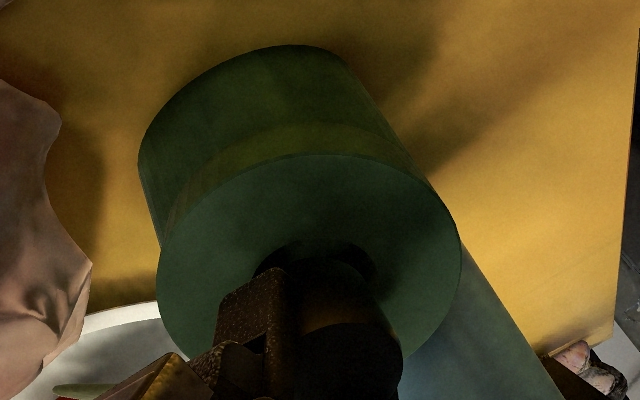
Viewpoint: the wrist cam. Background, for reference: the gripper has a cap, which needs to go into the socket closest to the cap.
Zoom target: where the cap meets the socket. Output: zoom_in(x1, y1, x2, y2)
zoom_in(190, 140, 450, 400)
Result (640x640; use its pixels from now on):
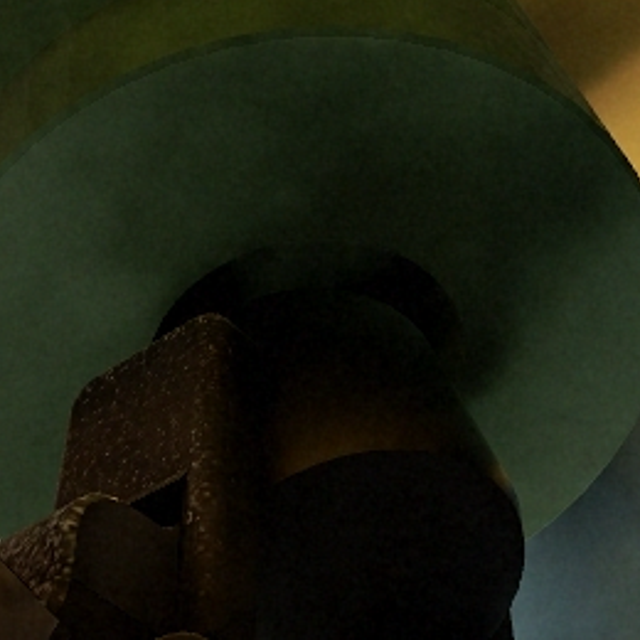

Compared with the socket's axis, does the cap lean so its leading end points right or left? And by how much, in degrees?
7 degrees left

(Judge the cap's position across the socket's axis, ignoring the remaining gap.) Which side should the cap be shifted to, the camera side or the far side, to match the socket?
The camera side, 3.9 mm.

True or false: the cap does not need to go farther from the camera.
True

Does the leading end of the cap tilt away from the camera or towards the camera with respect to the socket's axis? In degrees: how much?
4 degrees away

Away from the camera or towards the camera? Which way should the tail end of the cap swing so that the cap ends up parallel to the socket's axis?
away

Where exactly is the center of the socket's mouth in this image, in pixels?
(308, 373)

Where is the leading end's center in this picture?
(292, 424)

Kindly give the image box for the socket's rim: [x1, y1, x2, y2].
[146, 239, 465, 491]

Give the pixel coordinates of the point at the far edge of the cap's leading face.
(317, 541)

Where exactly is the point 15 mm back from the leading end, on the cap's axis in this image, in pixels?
(326, 508)

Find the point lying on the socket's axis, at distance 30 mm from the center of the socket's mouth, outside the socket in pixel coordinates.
(350, 571)

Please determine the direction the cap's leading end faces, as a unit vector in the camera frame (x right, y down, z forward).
[-0.26, -0.41, 0.87]

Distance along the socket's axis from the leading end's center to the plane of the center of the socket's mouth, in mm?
3.8 mm

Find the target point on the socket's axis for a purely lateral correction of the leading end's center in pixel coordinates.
(312, 394)

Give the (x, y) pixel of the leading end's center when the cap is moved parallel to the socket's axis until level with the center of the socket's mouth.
(288, 402)
